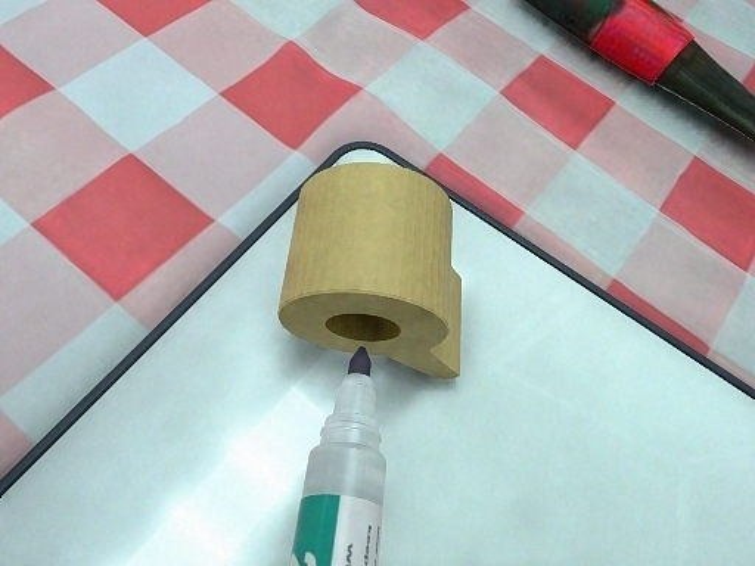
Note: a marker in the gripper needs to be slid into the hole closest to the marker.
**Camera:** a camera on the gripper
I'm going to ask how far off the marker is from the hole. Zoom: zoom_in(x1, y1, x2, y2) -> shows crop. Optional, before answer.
zoom_in(190, 226, 530, 566)
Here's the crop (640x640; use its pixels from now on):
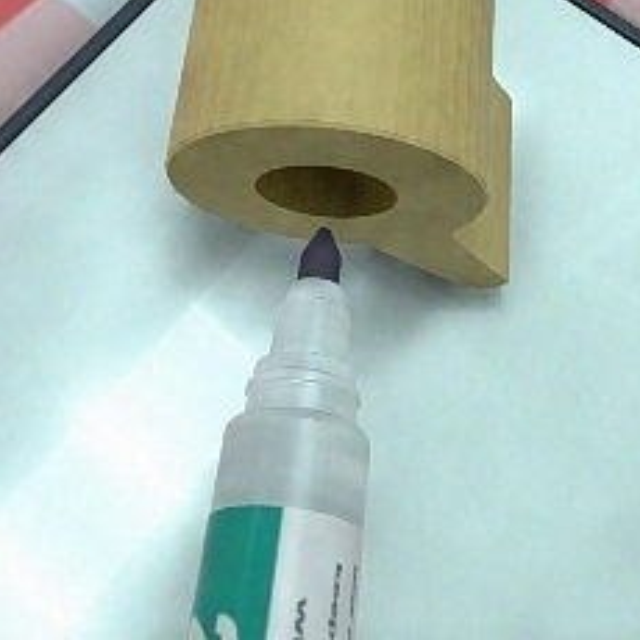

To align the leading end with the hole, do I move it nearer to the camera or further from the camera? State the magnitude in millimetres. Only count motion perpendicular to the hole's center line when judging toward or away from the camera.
0 mm

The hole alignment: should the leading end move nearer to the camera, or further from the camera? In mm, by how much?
0 mm

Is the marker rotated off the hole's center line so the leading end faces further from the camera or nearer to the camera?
Further

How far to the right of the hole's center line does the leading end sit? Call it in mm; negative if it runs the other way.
0

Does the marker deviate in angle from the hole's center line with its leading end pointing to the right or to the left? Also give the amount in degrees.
Right, 1°

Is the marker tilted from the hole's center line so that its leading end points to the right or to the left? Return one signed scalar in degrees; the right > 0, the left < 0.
1
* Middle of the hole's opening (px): [326, 193]
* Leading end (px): [325, 229]
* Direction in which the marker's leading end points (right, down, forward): [0.09, -0.79, 0.61]
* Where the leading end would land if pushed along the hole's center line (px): [328, 193]
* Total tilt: 12°
